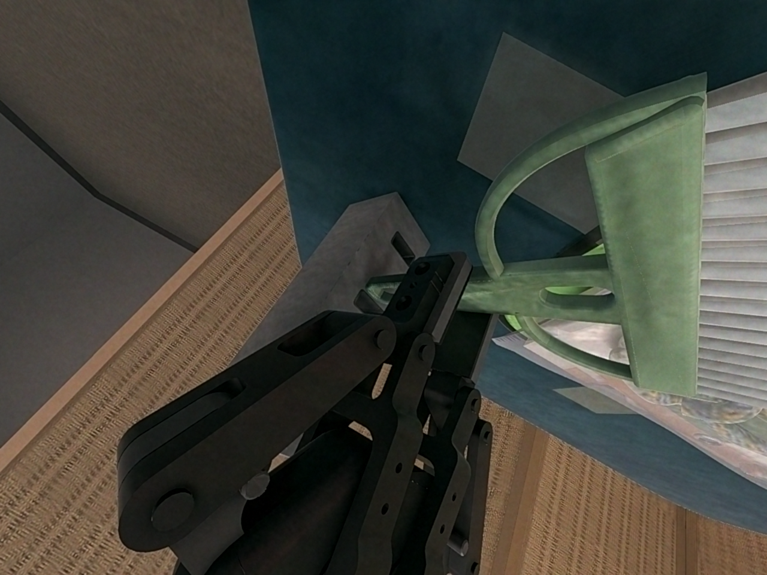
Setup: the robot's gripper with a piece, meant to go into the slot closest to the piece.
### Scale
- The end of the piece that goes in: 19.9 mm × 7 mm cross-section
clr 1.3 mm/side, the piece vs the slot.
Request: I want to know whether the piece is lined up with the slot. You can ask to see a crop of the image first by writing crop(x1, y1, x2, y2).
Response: crop(330, 260, 440, 370)
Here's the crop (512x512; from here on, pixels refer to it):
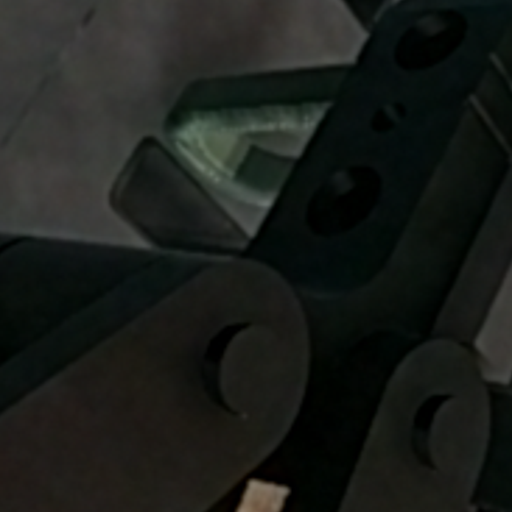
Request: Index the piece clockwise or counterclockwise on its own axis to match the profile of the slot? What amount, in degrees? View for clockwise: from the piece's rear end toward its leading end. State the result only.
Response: 0 degrees
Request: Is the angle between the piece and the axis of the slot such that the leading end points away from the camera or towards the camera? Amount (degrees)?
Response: away, 1 degree
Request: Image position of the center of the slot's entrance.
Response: (185,224)
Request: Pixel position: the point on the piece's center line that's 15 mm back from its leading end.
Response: (275,142)
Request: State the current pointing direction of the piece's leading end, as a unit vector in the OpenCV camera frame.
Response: [-0.70, -0.01, 0.71]
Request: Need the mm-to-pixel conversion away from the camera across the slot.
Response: 5.9
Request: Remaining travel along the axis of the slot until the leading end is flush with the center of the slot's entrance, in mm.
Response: 0 mm
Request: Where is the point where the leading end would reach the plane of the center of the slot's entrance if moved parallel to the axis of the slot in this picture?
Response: (188,139)
